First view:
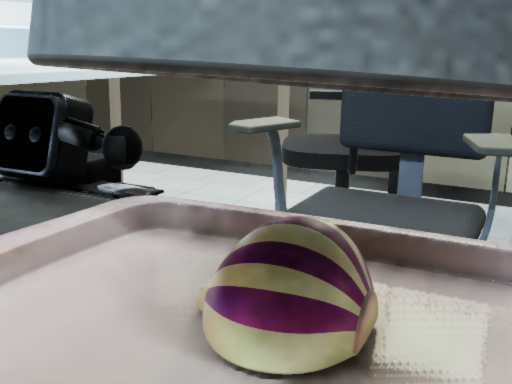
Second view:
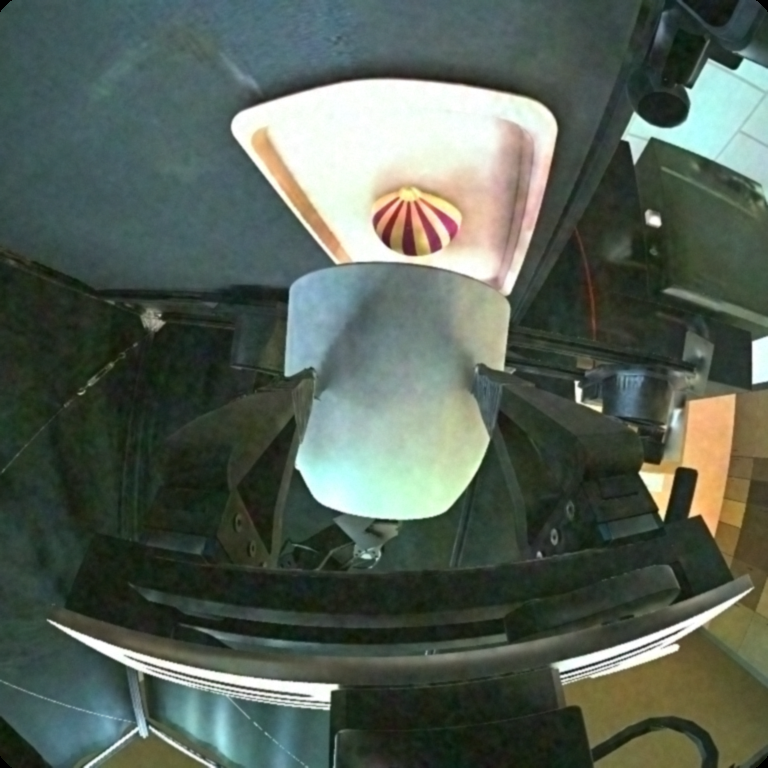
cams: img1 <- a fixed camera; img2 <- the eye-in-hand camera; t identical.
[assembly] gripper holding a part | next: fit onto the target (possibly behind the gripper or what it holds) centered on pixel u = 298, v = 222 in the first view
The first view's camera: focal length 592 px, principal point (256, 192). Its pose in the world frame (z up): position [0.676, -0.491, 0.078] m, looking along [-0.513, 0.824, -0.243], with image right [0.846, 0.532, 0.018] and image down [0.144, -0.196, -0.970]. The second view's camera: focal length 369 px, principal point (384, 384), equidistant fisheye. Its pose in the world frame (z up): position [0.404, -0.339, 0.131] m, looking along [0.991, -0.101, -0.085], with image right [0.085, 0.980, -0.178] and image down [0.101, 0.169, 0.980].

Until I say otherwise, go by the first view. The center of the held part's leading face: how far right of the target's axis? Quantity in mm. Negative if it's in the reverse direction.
-1.7
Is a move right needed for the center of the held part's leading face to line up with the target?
yes
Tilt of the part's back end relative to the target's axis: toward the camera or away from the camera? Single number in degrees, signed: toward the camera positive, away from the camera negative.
-4
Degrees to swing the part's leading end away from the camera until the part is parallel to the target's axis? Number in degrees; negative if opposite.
4
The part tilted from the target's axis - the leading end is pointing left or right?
left
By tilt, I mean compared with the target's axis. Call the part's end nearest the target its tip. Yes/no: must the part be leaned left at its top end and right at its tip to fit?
yes
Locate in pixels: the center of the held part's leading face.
(296, 87)
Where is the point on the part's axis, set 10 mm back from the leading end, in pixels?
(299, 46)
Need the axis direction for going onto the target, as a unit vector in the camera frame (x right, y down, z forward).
[-0.02, 0.97, 0.24]
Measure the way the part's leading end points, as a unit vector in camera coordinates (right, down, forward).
[-0.07, 0.98, 0.17]
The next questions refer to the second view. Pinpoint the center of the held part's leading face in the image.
(399, 304)
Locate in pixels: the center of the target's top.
(409, 251)
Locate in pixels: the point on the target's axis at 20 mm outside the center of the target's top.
(404, 281)
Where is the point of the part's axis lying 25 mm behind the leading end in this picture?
(395, 346)
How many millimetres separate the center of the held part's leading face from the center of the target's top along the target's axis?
34.9 mm
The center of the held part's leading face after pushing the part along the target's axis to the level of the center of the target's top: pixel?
(409, 250)
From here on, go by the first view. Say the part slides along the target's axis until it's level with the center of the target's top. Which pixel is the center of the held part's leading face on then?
(291, 221)
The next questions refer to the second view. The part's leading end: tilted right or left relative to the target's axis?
left
